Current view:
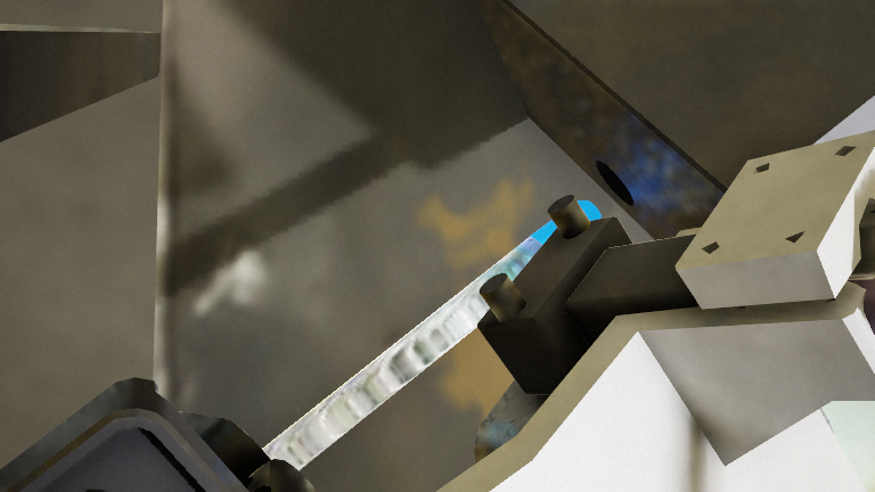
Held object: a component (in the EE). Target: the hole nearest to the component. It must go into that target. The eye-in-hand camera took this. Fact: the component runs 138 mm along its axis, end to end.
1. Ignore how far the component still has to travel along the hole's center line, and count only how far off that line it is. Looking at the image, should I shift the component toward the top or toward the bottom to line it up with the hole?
Shift it toward the top of the image.

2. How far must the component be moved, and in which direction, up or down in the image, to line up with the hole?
1.6 mm up

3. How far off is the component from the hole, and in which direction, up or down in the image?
1.6 mm down

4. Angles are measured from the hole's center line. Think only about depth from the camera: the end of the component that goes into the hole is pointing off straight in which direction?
Away from the camera

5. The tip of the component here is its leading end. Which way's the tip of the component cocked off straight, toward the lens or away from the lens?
Away

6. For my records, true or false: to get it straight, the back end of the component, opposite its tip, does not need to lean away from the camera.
False

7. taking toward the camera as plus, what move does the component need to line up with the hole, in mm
+2.6 mm
